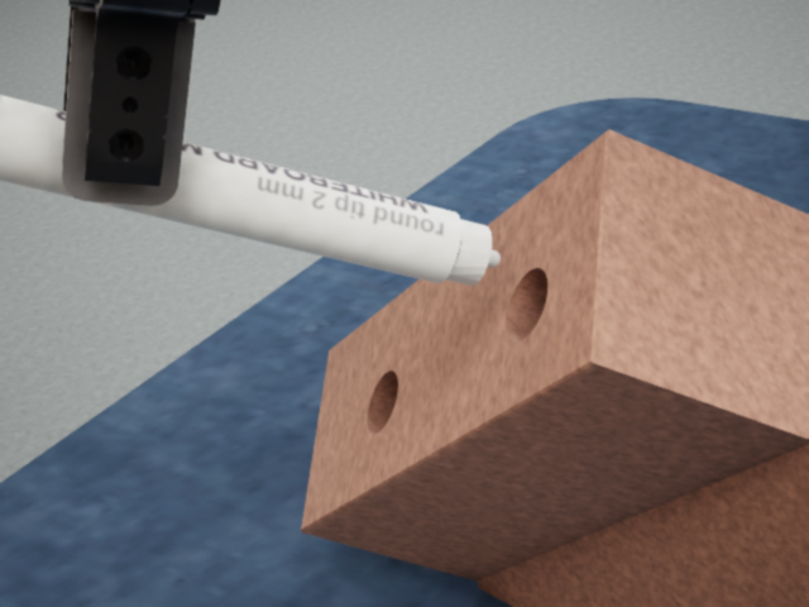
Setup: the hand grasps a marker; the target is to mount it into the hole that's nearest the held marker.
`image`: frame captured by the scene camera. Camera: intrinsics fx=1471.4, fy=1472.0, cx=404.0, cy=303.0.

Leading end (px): [499, 260]
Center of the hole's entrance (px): [526, 304]
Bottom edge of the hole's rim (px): [513, 341]
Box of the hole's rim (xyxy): [506, 268, 547, 341]
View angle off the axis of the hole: 64°
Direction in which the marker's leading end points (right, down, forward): [0.92, 0.21, 0.33]
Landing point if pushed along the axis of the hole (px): [537, 275]
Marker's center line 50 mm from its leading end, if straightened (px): [294, 184]

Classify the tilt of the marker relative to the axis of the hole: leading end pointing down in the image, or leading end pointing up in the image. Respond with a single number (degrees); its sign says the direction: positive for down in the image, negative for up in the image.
-6

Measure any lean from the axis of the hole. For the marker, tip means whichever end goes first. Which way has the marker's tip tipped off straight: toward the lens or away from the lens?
Toward the lens, by 2°.
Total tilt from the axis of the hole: 7°
